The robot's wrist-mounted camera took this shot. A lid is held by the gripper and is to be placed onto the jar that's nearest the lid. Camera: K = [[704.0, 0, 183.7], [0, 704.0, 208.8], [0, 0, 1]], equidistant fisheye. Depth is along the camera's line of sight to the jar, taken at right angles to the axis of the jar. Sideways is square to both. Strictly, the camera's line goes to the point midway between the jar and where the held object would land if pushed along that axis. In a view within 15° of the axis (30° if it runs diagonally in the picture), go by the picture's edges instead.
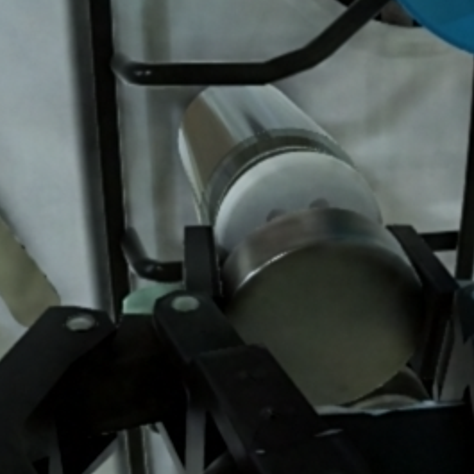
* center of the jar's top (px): x=303, y=241
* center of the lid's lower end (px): x=313, y=294
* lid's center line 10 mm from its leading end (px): x=321, y=321
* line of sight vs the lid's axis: 36°
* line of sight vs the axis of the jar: 27°
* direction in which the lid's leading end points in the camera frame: [-0.03, -0.46, 0.89]
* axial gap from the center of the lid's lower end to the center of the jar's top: 10.2 mm
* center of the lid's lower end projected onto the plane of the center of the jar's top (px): x=302, y=274
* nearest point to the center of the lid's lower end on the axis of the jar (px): x=314, y=259
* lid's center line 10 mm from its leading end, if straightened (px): x=324, y=316

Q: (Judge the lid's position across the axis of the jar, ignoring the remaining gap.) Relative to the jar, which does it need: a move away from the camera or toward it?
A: toward

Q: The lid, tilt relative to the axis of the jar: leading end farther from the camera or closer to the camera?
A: closer

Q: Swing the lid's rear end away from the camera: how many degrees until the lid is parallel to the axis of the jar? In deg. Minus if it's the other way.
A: -5

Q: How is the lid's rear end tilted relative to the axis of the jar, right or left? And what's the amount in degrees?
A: 6° left

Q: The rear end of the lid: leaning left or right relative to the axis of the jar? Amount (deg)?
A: 6° left
